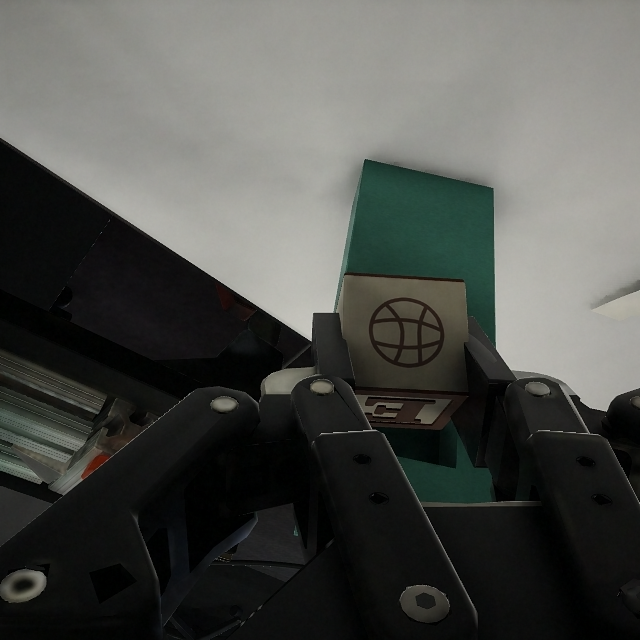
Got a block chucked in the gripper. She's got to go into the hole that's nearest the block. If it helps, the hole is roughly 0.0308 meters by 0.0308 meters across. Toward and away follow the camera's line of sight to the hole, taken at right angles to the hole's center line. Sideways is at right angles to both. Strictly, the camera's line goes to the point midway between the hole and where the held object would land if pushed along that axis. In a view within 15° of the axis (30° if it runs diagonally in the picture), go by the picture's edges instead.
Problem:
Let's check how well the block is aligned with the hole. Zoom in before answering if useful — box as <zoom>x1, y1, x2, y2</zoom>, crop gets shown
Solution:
<zoom>250, 240, 540, 530</zoom>
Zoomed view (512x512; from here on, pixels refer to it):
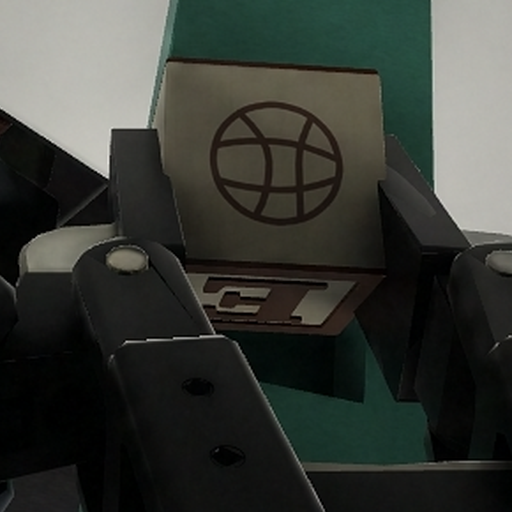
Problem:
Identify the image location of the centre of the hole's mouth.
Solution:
(273, 297)
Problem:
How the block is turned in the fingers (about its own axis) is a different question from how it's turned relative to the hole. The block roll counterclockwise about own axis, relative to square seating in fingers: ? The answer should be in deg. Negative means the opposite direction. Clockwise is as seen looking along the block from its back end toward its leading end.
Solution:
-3
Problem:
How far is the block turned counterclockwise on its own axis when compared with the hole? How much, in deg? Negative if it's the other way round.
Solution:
8
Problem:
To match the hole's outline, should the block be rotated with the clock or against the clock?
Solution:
with
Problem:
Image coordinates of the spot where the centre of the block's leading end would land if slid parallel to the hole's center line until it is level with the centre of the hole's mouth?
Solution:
(222, 277)
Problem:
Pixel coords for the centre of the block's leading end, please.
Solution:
(239, 237)
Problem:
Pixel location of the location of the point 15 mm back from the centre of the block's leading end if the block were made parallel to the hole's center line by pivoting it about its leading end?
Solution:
(264, 181)
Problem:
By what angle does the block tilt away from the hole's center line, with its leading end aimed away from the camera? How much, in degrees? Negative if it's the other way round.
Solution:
14
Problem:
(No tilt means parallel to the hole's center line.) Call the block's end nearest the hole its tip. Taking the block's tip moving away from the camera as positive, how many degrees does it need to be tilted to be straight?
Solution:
-14°
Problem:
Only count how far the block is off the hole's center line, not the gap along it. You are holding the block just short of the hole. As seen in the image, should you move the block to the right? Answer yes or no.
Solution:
Yes
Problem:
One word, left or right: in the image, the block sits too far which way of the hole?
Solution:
left
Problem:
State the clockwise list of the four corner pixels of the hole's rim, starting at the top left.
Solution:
(191, 200), (368, 238), (364, 404), (168, 362)
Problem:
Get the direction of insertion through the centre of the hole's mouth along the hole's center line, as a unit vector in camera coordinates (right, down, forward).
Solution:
[-0.16, 0.60, 0.79]
